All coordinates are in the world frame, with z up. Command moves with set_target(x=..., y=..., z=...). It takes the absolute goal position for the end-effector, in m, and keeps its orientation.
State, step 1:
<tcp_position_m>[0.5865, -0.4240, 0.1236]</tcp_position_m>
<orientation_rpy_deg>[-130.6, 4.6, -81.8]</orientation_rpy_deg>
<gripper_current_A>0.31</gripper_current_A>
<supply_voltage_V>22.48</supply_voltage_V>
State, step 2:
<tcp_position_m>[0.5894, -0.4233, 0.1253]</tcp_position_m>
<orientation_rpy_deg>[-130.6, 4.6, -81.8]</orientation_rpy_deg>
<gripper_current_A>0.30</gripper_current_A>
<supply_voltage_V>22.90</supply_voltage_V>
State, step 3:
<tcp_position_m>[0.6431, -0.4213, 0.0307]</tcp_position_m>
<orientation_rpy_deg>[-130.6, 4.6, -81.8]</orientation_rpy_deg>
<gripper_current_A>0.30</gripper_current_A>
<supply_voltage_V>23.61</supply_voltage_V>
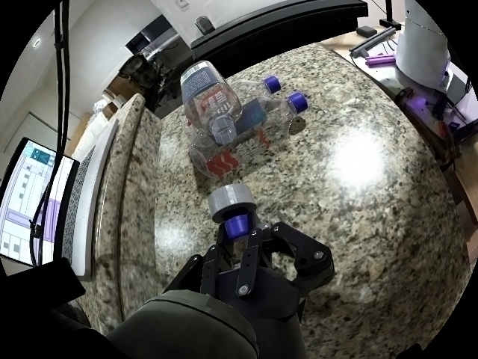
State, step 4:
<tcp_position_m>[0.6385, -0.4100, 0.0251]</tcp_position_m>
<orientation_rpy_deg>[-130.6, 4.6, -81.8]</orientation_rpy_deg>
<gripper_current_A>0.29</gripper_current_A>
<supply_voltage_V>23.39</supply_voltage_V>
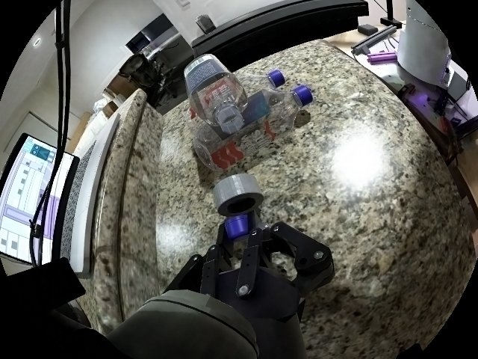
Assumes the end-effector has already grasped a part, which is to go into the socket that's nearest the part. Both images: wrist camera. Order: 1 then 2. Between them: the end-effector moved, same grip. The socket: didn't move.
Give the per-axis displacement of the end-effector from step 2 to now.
[0.0491, 0.0133, -0.1002]

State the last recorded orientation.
[-130.6, 4.6, -81.8]

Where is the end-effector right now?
[0.6385, -0.4100, 0.0251]
